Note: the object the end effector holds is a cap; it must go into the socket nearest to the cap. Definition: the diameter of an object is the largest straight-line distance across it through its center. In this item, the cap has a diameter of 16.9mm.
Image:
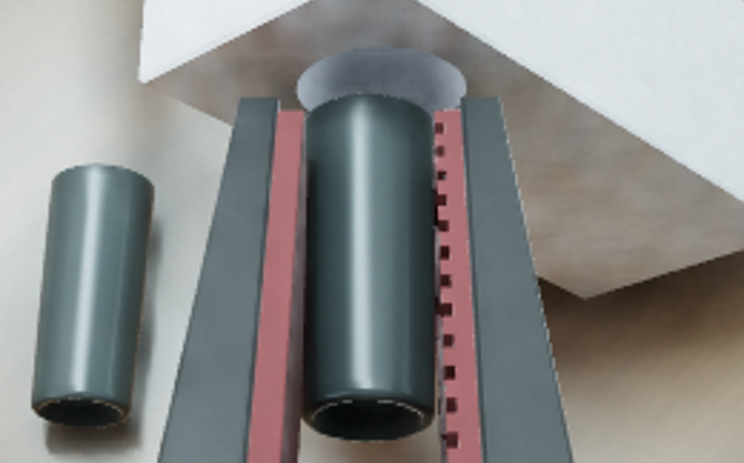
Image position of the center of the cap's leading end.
(369, 127)

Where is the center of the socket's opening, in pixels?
(381, 90)

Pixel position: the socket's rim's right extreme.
(466, 89)

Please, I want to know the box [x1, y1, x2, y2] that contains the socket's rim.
[296, 47, 465, 130]

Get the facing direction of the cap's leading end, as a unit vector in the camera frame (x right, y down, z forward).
[0.02, -0.82, 0.58]

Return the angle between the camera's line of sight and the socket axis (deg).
61

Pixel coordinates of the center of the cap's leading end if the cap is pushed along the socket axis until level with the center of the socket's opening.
(368, 99)

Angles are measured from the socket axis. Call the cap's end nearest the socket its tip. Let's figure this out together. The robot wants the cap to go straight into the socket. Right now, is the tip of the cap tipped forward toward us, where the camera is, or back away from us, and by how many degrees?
Back away from us, 2 degrees.

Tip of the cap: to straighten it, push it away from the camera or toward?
Toward

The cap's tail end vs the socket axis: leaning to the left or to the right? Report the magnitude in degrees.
1° left

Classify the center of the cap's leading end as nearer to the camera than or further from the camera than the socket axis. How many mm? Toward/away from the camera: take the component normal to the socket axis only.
2.3 mm further

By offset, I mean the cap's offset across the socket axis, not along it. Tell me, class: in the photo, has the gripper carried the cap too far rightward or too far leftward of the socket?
It has carried it too far leftward.
